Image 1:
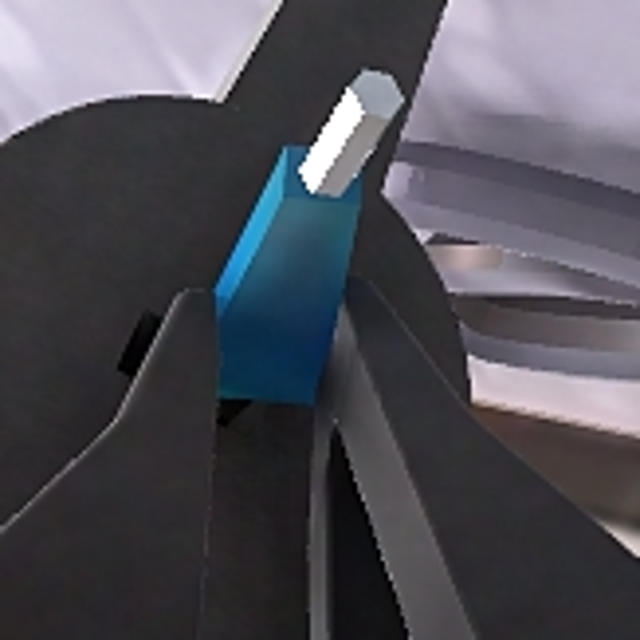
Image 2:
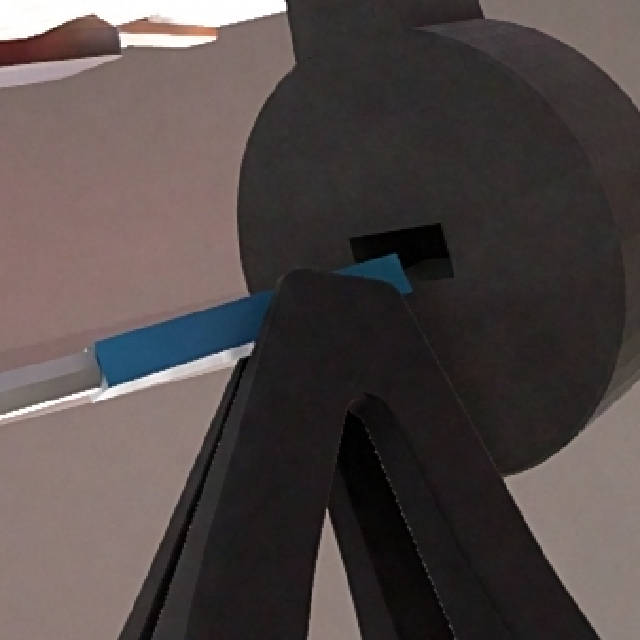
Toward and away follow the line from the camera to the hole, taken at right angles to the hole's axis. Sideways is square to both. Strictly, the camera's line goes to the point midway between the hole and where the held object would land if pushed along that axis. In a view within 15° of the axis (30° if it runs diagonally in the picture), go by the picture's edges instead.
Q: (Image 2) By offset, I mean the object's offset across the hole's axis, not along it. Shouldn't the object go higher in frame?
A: Yes
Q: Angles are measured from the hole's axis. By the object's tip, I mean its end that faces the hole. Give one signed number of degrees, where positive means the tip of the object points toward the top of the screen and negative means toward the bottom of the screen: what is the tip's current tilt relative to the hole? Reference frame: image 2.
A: -6
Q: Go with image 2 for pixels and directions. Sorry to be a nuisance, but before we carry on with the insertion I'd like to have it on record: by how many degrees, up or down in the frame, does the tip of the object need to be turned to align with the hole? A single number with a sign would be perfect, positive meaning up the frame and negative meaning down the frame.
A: +6°
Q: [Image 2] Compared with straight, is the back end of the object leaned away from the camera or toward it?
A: Away from the camera
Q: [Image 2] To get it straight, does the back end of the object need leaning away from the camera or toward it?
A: Toward the camera
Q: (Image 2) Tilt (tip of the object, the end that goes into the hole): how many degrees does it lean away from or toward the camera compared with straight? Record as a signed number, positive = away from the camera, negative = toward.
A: -11°
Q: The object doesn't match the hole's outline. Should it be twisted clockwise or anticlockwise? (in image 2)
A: clockwise
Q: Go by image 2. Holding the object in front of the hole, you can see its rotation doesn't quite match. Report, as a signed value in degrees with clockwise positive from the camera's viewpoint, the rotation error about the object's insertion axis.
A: -17 degrees
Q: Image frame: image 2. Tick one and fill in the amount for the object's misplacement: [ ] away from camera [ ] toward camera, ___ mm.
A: Toward camera, 3.0 mm
